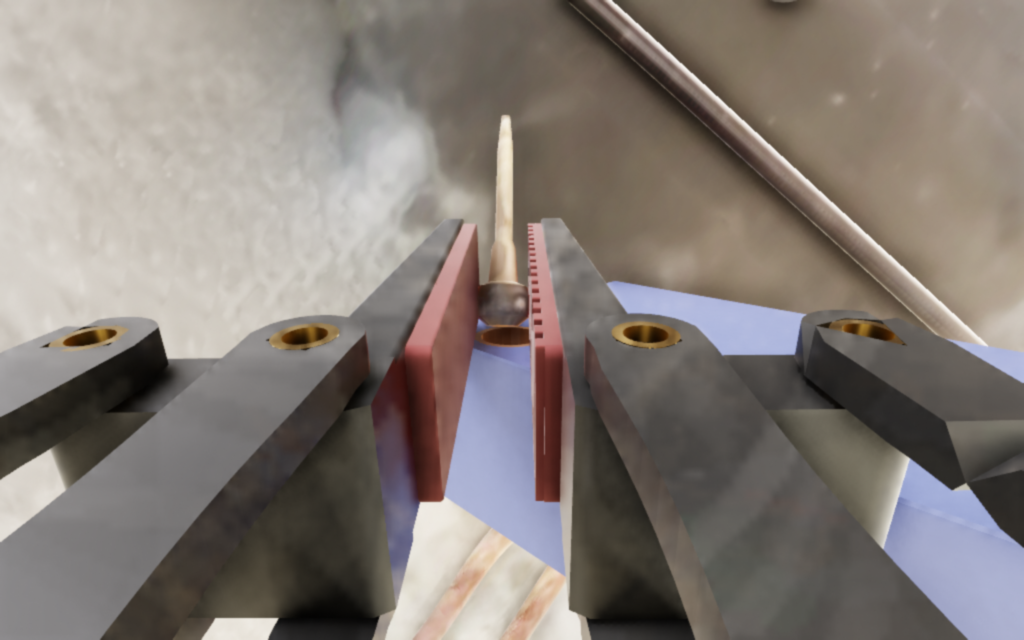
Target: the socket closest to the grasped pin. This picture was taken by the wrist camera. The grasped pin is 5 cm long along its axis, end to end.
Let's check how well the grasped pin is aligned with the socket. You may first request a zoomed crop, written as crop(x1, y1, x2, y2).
crop(300, 90, 600, 390)
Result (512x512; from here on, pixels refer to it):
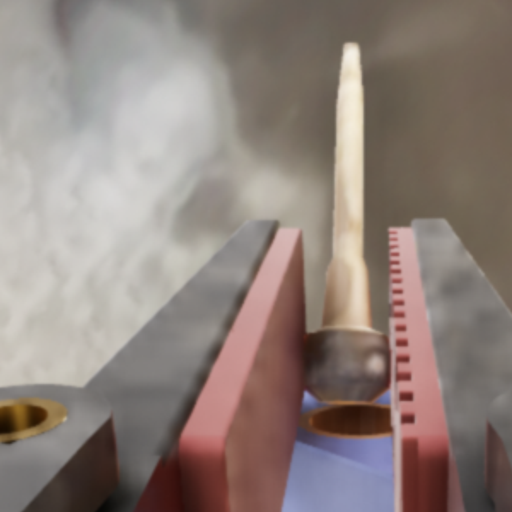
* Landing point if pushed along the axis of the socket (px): (345, 419)
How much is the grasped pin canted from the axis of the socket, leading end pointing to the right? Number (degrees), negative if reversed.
-1
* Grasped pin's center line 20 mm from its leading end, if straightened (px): (344, 254)
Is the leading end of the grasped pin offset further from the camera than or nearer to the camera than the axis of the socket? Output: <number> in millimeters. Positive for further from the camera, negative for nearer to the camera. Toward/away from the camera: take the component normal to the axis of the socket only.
0.2
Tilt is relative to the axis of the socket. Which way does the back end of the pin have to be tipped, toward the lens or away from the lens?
Toward the lens
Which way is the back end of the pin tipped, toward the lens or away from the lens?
Away from the lens
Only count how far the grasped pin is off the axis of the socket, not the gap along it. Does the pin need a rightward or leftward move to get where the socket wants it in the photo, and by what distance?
Rightward, 1.9 mm
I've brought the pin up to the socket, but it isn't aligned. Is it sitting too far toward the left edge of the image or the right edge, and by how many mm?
The left edge, 1.9 mm
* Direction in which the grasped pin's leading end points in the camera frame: [-0.02, 1.00, -0.06]
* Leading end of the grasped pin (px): (345, 403)
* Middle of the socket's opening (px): (360, 420)
